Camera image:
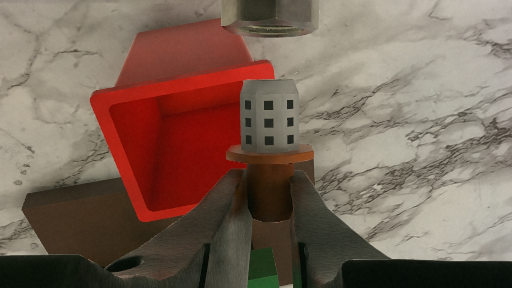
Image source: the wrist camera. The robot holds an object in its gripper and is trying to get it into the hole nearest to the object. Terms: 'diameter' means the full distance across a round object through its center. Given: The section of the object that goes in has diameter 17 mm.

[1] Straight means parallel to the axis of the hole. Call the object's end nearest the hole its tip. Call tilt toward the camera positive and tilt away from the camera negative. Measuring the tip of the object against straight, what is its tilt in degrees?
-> +4°

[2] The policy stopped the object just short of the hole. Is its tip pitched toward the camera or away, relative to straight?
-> Its tip is pitched toward the camera.

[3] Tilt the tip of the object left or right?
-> Right

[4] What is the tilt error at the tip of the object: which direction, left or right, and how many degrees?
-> Left, 2°

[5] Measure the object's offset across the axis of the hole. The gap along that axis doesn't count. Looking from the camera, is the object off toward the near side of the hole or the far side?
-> Far side

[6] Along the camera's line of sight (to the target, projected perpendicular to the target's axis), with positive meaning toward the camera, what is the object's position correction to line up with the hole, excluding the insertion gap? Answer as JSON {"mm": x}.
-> {"mm": 4.0}
